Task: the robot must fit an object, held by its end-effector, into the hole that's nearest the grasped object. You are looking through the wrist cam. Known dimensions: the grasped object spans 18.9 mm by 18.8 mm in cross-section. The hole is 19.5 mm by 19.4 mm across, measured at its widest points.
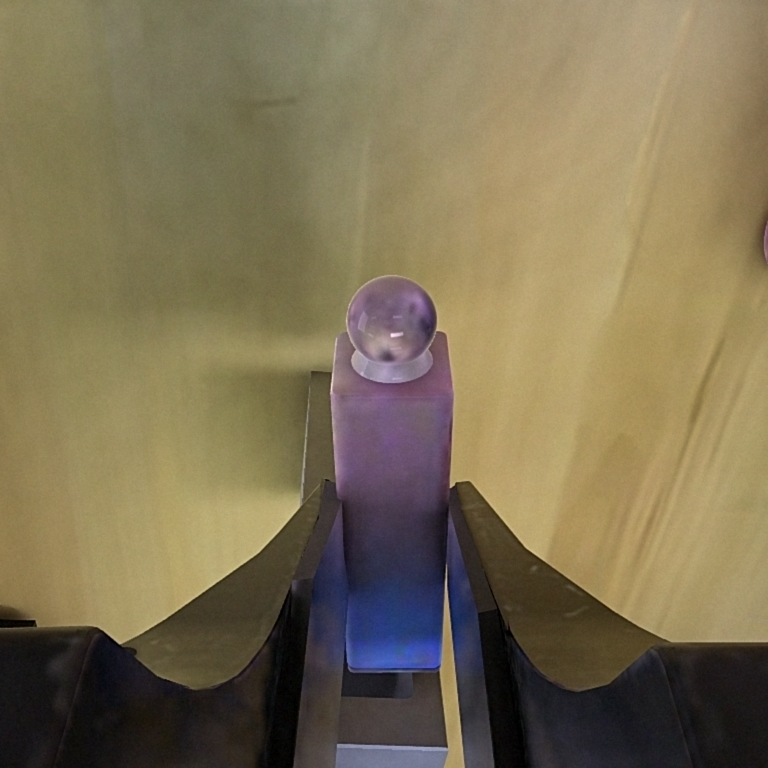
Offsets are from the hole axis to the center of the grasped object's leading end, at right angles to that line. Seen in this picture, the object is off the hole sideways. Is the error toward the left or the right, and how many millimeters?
Toward the right, 5.0 mm
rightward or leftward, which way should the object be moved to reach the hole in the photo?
leftward
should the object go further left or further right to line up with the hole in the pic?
further left
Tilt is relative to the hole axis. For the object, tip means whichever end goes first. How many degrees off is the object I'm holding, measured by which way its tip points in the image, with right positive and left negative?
7°
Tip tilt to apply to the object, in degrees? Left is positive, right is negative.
+7°
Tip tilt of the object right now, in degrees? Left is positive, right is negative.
-7°
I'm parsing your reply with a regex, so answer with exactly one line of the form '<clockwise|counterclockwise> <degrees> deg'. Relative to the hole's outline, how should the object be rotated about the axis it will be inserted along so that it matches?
counterclockwise 2 deg
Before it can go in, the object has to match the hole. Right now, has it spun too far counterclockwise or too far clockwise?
clockwise
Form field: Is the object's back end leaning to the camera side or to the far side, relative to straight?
The back end leans 2° to the camera side.
